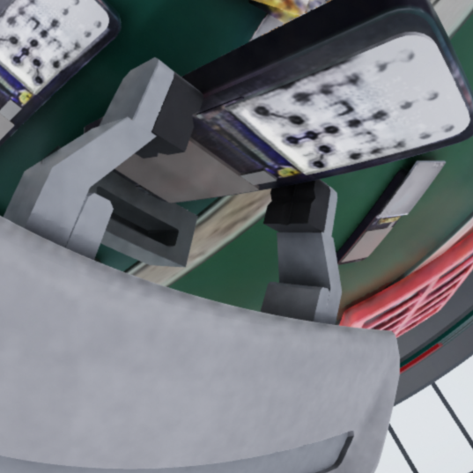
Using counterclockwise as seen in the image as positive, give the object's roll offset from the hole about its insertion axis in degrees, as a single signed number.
-2

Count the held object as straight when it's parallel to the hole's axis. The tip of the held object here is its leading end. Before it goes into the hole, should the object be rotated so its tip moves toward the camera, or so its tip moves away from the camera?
It should be rotated so its tip moves toward the camera.

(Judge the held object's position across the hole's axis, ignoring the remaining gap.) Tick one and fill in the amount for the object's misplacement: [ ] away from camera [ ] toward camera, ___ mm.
Toward camera, 14.5 mm

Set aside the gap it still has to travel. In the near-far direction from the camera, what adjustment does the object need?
Move it farther from the camera.

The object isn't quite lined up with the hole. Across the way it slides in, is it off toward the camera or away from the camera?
toward

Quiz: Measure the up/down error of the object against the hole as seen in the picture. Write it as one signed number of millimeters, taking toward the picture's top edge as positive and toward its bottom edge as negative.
+23.5 mm
